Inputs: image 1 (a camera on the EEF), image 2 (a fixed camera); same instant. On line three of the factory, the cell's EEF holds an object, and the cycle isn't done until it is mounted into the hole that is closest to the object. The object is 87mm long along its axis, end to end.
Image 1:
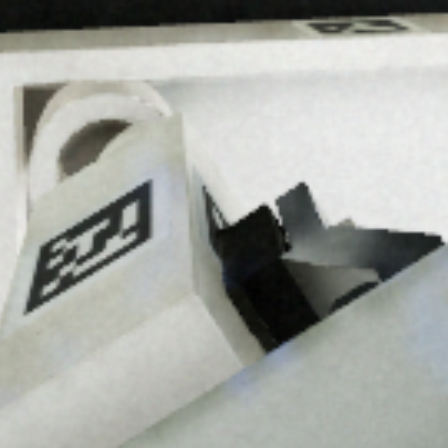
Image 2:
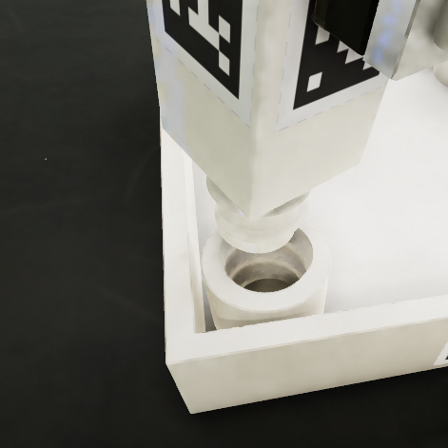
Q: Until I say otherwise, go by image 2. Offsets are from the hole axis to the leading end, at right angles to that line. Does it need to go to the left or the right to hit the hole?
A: right
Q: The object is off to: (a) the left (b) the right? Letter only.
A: a
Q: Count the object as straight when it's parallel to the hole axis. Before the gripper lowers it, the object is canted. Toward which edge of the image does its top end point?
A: Right
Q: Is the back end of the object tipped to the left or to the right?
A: right
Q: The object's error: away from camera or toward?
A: Away from the camera.
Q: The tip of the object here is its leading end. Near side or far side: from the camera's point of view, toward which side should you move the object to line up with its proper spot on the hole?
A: Near side
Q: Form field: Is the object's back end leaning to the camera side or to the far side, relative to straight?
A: The back end leans 3° to the camera side.
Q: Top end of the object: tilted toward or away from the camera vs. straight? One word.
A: toward
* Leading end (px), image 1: (152, 169)
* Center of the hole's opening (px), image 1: (114, 175)
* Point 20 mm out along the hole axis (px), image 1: (116, 206)
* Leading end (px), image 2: (256, 224)
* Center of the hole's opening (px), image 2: (267, 253)
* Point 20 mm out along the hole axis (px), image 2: (264, 195)
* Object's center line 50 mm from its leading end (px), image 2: (275, 33)
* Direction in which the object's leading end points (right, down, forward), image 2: [-0.18, 0.55, 0.82]
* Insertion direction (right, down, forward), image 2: [-0.07, 0.59, 0.80]
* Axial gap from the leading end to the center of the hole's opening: 2.7 mm
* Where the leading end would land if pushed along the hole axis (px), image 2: (256, 231)
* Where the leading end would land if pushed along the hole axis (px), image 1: (152, 165)
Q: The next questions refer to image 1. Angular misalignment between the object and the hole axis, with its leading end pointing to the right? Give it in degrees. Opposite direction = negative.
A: +4
